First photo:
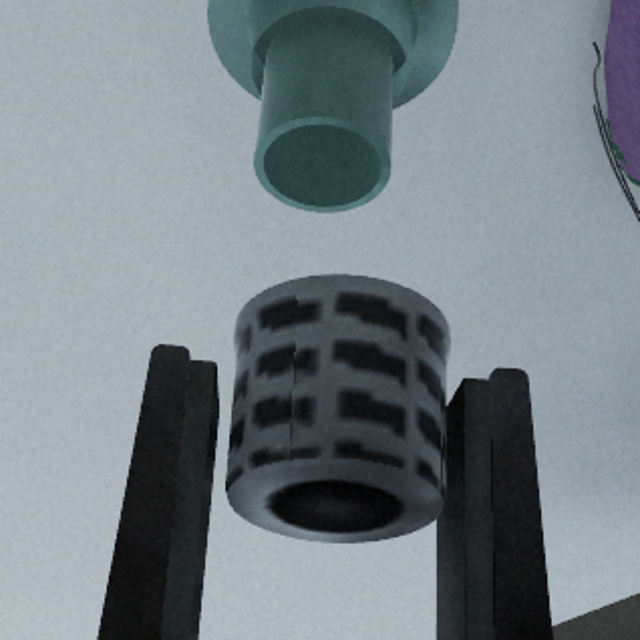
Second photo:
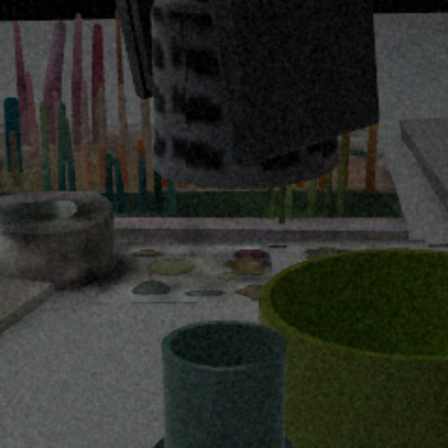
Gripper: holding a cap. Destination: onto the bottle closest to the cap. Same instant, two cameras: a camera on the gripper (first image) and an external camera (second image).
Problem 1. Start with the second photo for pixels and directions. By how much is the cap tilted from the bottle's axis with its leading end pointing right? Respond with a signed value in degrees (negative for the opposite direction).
1
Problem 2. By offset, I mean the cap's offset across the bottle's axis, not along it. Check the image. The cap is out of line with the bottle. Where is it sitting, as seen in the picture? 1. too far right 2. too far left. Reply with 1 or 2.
1
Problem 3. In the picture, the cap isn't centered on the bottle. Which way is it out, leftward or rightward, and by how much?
Rightward, 3.4 mm
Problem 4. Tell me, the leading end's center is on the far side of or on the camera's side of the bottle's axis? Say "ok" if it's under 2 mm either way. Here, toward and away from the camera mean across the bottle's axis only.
camera's side
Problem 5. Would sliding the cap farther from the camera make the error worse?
No
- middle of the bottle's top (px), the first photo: (322, 167)
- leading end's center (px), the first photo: (342, 337)
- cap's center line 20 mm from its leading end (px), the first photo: (336, 482)
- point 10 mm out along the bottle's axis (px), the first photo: (318, 220)
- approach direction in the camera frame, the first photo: [0.05, -0.84, 0.54]
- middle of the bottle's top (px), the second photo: (223, 344)
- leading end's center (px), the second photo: (245, 161)
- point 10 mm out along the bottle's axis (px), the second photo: (223, 285)
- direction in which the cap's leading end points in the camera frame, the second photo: [0.04, 0.89, 0.46]
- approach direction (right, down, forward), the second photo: [0.03, 0.89, 0.45]
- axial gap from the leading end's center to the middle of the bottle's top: 30.4 mm
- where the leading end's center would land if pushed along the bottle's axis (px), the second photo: (244, 351)
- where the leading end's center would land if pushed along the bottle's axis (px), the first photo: (350, 160)
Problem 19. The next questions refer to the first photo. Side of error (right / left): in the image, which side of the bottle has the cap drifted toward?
Right
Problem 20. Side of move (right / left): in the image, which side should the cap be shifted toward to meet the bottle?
Left
